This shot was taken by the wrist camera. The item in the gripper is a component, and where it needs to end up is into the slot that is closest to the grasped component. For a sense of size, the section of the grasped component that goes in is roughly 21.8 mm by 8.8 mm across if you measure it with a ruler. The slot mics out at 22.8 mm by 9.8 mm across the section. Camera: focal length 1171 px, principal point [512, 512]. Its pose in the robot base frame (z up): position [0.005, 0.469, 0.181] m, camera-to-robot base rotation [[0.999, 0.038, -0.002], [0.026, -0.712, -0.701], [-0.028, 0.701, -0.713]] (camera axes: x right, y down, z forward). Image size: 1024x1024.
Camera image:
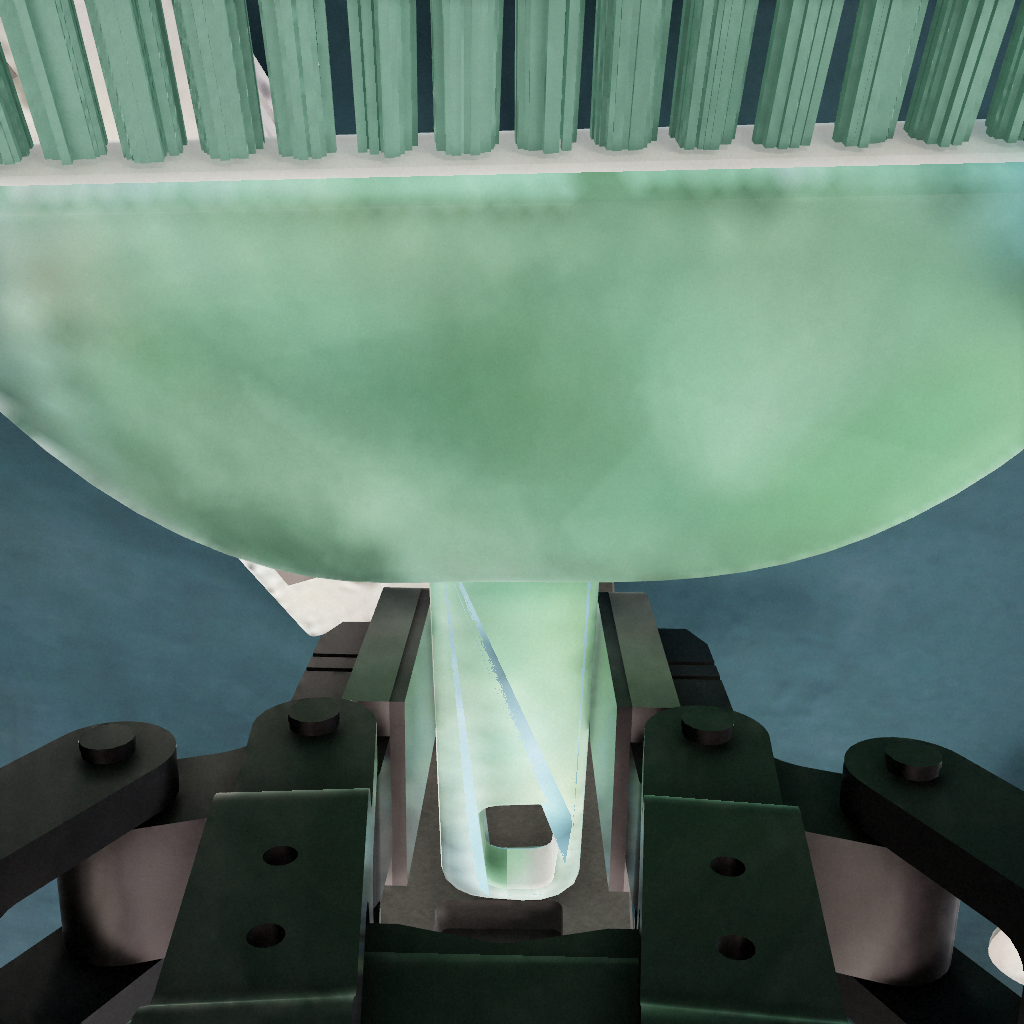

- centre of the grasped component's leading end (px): [512, 879]
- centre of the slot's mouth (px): [498, 926]
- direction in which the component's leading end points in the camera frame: [-0.01, 0.75, 0.66]
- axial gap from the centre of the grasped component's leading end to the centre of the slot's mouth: 19.9 mm
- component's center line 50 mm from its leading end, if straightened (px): [504, 696]
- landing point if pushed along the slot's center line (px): [514, 934]

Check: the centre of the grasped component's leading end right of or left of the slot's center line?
right

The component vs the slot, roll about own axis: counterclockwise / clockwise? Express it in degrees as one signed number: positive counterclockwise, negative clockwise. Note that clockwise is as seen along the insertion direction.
1

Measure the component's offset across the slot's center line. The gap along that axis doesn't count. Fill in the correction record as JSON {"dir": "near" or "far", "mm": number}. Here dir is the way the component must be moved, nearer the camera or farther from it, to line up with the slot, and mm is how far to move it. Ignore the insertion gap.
{"dir": "far", "mm": 1.8}

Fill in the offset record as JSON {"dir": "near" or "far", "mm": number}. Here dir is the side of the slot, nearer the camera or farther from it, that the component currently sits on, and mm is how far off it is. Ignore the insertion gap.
{"dir": "near", "mm": 1.8}

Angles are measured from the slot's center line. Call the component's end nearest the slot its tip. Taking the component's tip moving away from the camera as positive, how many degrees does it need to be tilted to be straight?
3°

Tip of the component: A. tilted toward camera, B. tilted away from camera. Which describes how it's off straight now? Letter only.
A

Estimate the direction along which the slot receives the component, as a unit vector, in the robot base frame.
[0.05, -1.00, 0.00]

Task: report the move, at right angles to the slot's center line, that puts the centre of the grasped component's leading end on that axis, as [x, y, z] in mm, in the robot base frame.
[-2.9, -0.1, -1.5]

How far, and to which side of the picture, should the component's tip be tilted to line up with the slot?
2° to the right

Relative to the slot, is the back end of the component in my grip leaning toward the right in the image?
Yes
